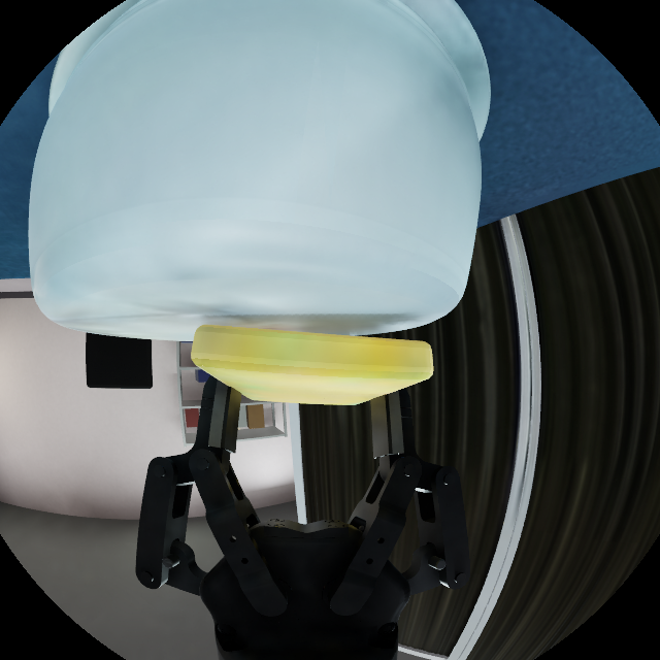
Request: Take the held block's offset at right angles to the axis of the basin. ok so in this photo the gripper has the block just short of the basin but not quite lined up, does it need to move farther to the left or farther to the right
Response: farther to the left
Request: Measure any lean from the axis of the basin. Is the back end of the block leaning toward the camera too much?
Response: Yes
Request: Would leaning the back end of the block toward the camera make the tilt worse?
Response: Yes
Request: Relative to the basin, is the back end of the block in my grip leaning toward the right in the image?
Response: No
